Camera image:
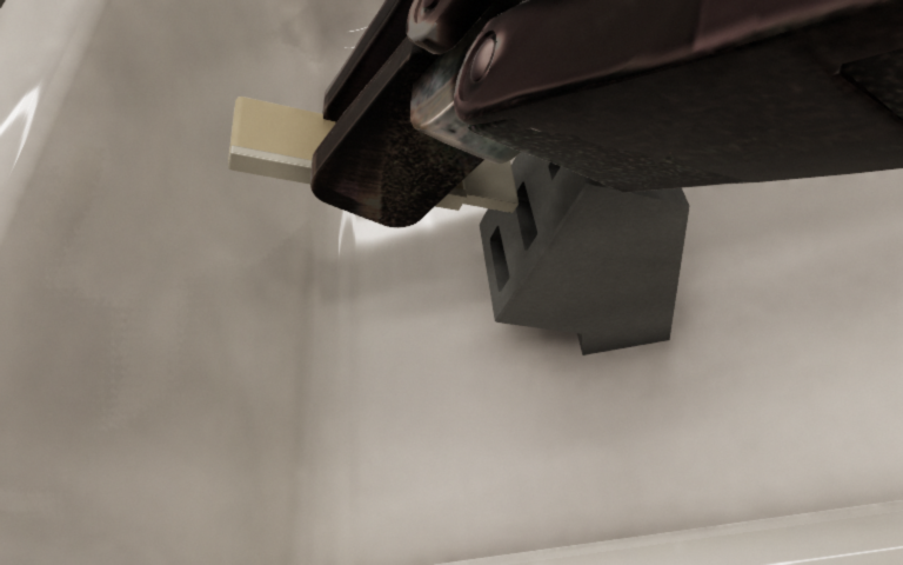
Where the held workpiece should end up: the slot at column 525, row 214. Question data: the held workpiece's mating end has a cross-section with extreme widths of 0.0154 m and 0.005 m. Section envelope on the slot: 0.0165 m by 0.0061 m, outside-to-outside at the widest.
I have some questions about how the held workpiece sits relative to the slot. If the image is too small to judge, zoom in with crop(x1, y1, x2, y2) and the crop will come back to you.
crop(240, 0, 640, 400)
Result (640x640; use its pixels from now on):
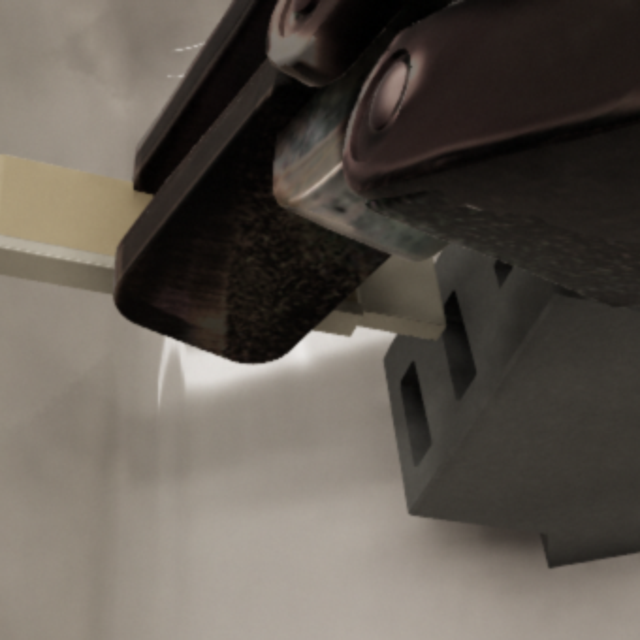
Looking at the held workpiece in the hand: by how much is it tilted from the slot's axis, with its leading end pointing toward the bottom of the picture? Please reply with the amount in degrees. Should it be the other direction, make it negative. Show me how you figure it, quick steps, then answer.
Leading end at (435, 298)
50 mm back along its center line: (39, 220)
If it were straight, that would be at (39, 216)
The difference has a component of 4.3 px toward the bottom of the picture
At about 8.9 px/mm, that's 4.3 / 8.9 = 0.5 mm
Its tail end leans asin(0.5 / 50) = 1° that way, so its leading end points toward the top of the picture
=> -1
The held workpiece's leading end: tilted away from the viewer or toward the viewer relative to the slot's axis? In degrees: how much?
away, 2°
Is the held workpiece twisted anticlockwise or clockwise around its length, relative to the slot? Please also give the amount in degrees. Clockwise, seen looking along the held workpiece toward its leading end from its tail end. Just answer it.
clockwise, 4°
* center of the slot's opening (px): (456, 343)
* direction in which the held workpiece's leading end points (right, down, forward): [0.93, 0.13, 0.35]
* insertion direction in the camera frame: [0.94, 0.14, 0.32]
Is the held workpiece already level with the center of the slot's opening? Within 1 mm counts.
no
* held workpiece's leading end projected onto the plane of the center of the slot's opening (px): (466, 304)
